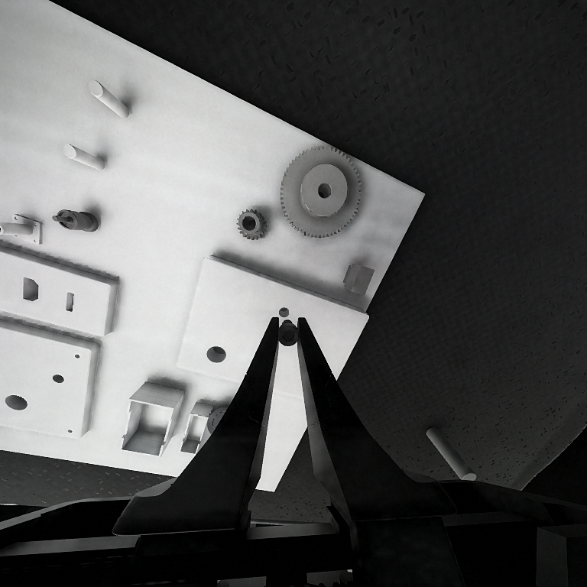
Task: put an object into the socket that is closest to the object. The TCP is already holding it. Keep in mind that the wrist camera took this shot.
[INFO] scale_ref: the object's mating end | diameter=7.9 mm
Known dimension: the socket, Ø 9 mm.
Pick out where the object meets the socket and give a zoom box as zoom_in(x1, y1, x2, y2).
zoom_in(250, 260, 350, 360)
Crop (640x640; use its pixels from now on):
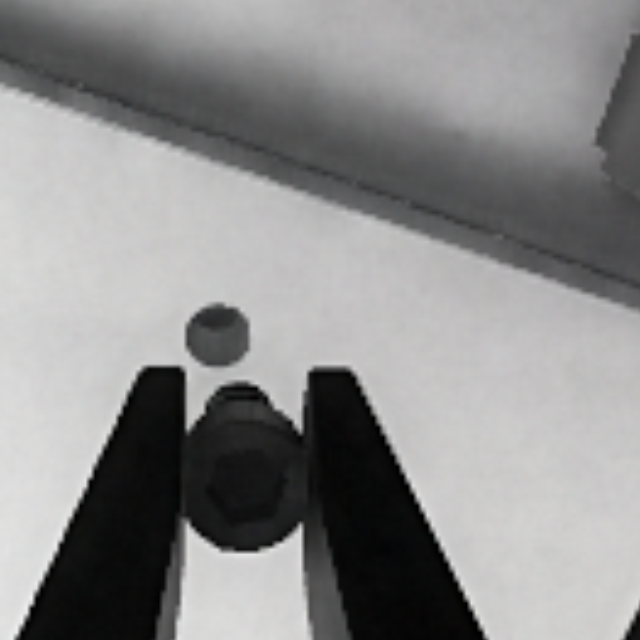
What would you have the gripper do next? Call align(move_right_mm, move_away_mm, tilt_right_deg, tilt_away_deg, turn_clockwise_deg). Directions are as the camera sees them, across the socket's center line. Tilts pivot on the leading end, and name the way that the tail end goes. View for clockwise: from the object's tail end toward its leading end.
align(-1.7, 0.3, 0, 13, 0)
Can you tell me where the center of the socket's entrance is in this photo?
[219, 336]
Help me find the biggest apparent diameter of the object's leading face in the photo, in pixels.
70 px
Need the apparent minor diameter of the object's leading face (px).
68 px
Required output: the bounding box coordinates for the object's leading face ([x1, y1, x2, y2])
[204, 380, 273, 448]
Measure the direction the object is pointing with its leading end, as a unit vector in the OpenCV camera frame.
[-0.06, -0.05, 1.00]
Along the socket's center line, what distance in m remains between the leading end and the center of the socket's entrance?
0.0253 m
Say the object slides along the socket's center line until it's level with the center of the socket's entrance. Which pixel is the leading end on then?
[231, 333]
